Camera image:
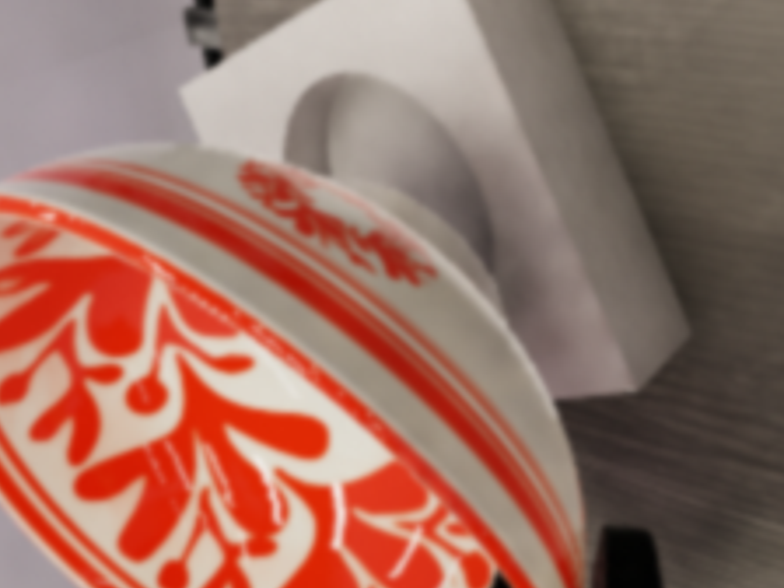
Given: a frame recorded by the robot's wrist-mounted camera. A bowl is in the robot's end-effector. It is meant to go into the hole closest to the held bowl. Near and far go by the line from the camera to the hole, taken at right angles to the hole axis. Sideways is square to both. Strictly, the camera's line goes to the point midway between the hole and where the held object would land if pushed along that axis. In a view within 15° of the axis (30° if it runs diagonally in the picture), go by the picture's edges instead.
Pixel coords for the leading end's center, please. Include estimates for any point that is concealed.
(384, 290)
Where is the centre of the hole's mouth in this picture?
(380, 209)
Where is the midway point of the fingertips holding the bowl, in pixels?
(554, 585)
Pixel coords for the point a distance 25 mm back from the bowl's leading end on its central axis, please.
(310, 383)
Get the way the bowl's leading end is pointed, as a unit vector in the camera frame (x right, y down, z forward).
[0.34, -0.51, 0.79]
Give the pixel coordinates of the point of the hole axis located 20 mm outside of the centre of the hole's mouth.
(303, 252)
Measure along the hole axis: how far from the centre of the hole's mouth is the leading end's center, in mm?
11.3 mm
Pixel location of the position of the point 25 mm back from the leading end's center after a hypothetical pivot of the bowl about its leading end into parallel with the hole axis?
(282, 356)
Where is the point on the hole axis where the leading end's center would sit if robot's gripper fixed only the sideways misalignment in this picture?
(338, 233)
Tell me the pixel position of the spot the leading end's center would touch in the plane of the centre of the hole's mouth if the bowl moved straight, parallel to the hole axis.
(424, 263)
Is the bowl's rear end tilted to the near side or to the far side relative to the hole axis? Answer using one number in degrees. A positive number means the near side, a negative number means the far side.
4
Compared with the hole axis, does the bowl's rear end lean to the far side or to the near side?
Near side
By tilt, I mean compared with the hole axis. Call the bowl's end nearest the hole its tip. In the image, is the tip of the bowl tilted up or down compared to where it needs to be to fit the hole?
up
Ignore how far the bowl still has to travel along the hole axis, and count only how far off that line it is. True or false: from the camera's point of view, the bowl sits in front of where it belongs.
True
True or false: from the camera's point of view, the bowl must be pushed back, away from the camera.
True
